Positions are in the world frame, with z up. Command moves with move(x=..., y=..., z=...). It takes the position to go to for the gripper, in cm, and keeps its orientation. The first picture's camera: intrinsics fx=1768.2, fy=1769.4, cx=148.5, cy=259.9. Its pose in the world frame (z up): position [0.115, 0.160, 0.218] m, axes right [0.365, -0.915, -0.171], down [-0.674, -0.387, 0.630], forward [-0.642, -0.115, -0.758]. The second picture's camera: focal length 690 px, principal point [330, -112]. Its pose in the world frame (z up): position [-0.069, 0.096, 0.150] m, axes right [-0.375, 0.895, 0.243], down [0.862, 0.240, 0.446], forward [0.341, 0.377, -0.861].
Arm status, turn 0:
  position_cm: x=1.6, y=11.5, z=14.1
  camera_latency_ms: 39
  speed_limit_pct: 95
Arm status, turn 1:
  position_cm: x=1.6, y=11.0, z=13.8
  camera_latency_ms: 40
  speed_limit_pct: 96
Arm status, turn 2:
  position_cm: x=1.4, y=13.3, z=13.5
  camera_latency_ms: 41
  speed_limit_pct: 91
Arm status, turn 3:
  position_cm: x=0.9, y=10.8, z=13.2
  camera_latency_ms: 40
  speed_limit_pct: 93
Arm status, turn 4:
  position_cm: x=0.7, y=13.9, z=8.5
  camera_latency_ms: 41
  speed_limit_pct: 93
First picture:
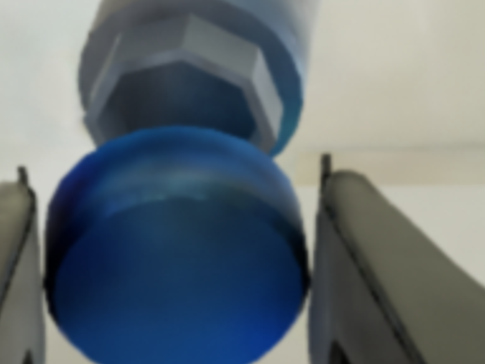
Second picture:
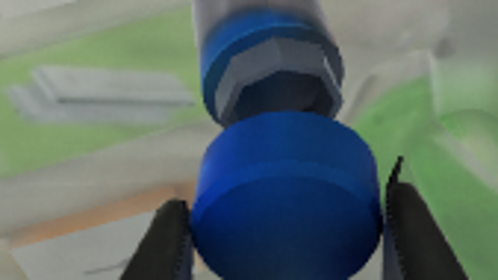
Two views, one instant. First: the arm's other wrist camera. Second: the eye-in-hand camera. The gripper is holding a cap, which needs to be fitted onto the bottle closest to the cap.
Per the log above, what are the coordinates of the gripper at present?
x=0.7, y=13.9, z=8.5
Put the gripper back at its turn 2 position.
move(x=1.4, y=13.3, z=13.5)
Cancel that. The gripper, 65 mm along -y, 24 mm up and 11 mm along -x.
move(x=-0.4, y=7.4, z=10.9)
